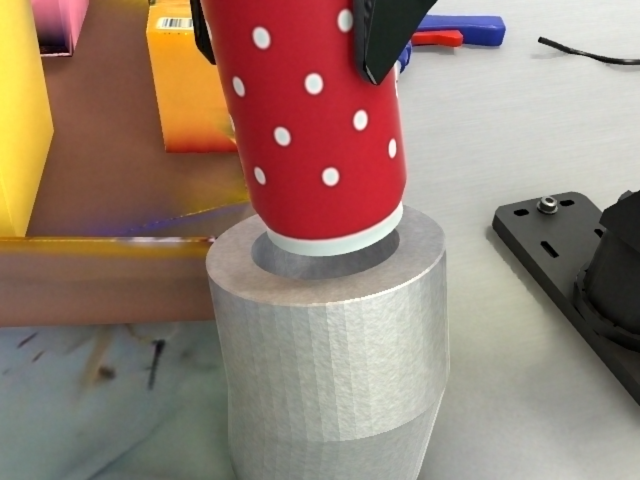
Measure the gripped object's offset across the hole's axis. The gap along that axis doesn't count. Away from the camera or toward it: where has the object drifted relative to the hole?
Toward it

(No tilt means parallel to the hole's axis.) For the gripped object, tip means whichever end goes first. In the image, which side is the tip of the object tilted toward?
Right

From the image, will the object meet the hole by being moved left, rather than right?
Yes

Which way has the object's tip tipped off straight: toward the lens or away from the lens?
Away from the lens, by 7°.
